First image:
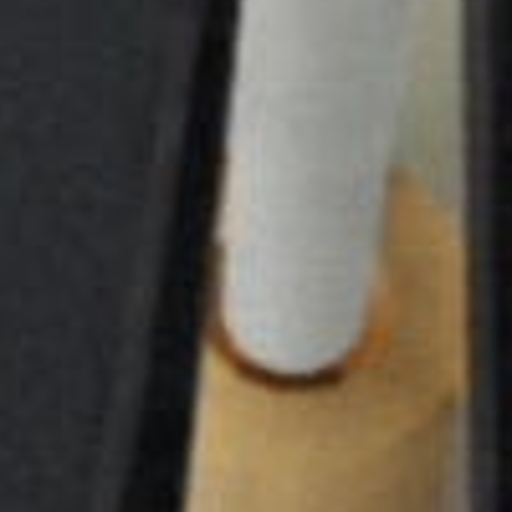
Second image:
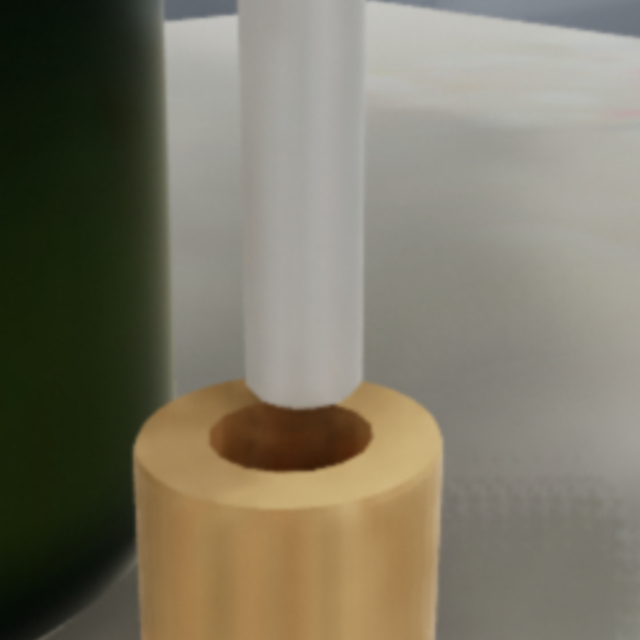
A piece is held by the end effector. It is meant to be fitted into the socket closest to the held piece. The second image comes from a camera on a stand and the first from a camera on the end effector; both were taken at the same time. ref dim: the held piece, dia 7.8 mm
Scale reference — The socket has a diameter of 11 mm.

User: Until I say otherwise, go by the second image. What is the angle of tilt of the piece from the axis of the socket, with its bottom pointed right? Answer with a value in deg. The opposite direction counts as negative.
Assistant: 1

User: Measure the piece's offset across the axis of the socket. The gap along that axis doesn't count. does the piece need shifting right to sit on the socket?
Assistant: no

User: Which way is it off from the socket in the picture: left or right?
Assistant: Right

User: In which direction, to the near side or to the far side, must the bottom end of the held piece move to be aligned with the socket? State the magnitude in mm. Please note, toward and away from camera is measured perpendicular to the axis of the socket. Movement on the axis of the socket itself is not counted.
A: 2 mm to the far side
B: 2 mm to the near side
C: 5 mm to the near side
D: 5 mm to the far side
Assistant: B

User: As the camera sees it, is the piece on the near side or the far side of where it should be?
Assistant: the far side
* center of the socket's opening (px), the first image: (294,299)
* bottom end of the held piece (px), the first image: (293,312)
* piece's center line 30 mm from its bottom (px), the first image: (316,84)
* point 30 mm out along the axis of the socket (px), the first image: (311,73)
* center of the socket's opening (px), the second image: (291,434)
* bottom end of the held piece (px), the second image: (304,388)
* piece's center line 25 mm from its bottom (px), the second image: (302,23)
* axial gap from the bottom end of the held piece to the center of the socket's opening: 3 mm
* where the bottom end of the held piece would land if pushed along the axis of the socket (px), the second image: (303,423)
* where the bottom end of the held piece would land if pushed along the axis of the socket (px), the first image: (291,329)
